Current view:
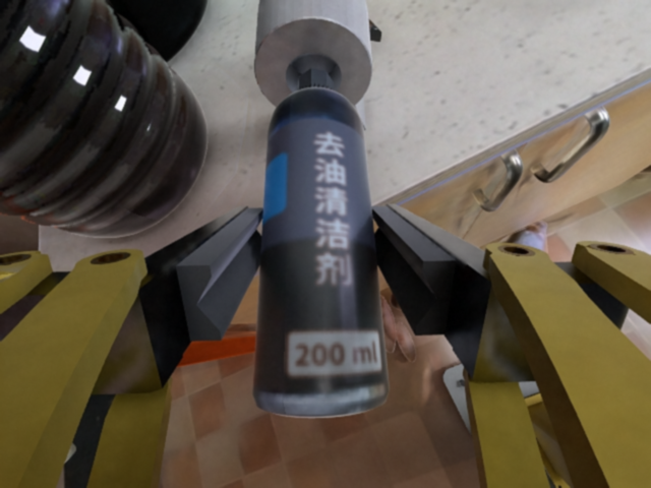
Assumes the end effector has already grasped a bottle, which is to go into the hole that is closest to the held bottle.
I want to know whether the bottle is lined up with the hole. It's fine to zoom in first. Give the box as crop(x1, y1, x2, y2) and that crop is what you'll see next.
crop(190, 0, 480, 290)
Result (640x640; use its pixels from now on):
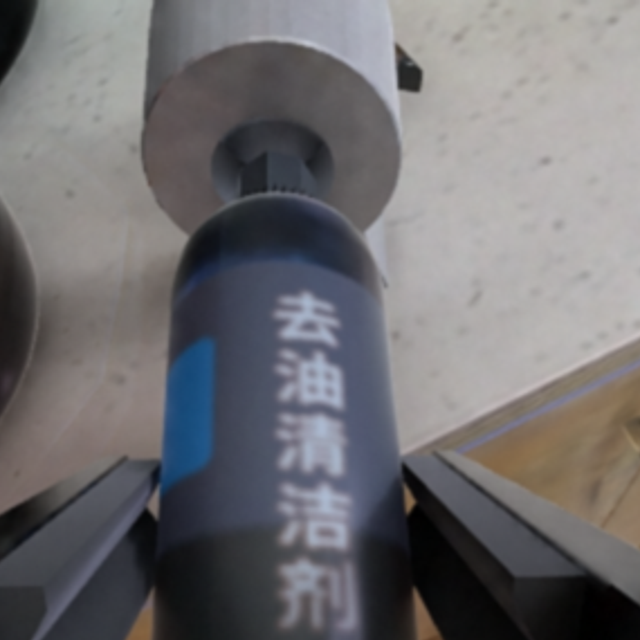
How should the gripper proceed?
Tilt the bottle's back end 4° further from the camera, pivoting on its leading end. Move the bottle 0.8 mm to the left. Then push it straight in.
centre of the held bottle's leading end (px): (276, 188)
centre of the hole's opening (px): (272, 174)
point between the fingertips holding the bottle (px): (281, 500)
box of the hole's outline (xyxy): [210, 116, 334, 222]
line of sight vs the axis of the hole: 43°
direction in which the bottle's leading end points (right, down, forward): [-0.03, -0.94, 0.35]
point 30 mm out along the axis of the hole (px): (273, 271)
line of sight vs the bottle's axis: 40°
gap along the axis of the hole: 4.8 mm
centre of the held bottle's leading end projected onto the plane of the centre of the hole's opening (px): (276, 173)
